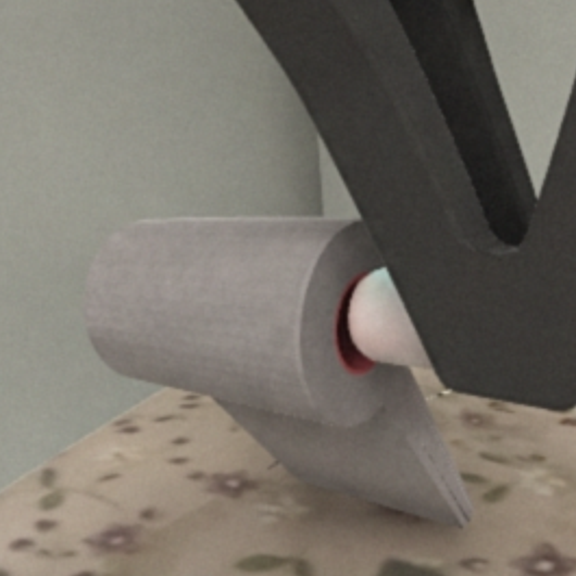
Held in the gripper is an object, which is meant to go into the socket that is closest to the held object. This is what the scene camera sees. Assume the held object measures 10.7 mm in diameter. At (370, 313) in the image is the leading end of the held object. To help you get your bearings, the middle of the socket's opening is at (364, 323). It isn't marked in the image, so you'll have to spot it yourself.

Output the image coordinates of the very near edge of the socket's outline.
(337, 320)

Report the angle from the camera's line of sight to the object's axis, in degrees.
58.0

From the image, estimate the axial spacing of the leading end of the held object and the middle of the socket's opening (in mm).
2.4

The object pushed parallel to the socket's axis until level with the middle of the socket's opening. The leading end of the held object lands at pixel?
(353, 311)

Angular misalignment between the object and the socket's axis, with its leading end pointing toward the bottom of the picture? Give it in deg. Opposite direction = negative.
0.5

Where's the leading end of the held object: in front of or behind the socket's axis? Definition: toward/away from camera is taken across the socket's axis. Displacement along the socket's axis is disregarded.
in front

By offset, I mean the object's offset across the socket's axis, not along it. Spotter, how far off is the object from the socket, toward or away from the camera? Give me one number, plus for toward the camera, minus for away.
+2.7 mm

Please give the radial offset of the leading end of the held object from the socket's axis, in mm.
3.0
